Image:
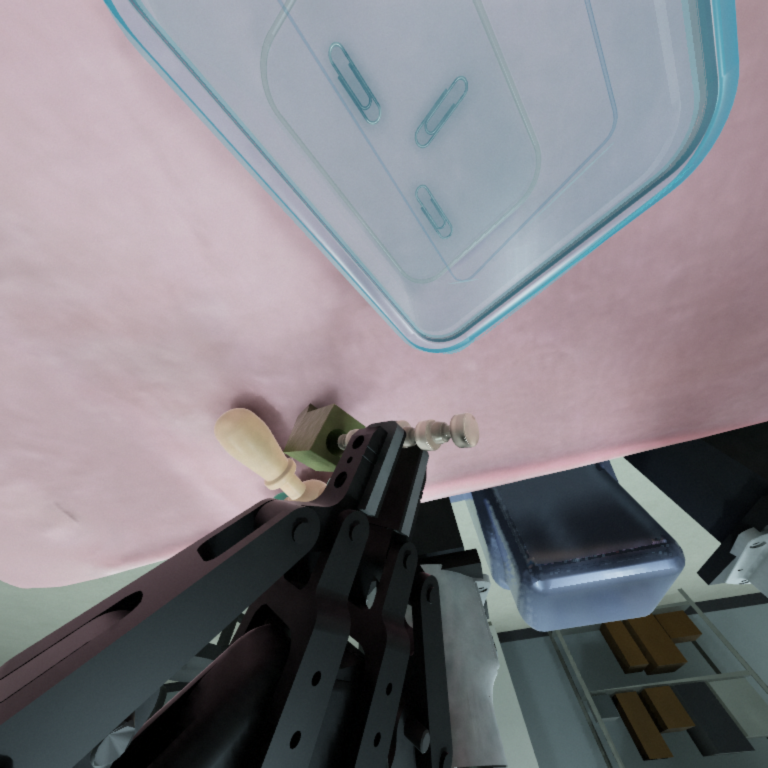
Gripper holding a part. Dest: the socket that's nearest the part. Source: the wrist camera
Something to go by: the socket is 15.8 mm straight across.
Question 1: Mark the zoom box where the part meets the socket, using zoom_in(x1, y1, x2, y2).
zoom_in(290, 390, 390, 490)
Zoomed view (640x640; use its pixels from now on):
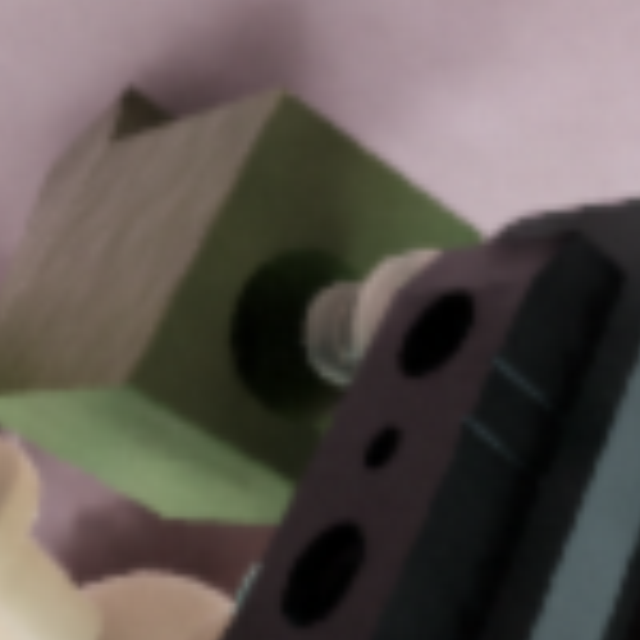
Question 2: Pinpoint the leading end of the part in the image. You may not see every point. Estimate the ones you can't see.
[338, 334]
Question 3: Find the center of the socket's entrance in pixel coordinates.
[307, 333]
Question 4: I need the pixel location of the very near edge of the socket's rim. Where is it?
[230, 341]
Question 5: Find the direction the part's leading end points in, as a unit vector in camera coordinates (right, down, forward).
[-0.70, 0.21, 0.68]
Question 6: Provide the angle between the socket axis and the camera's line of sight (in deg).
31°
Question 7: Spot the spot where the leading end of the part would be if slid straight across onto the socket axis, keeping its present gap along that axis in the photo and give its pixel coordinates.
[321, 332]
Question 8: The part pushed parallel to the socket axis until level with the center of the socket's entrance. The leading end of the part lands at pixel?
[323, 336]
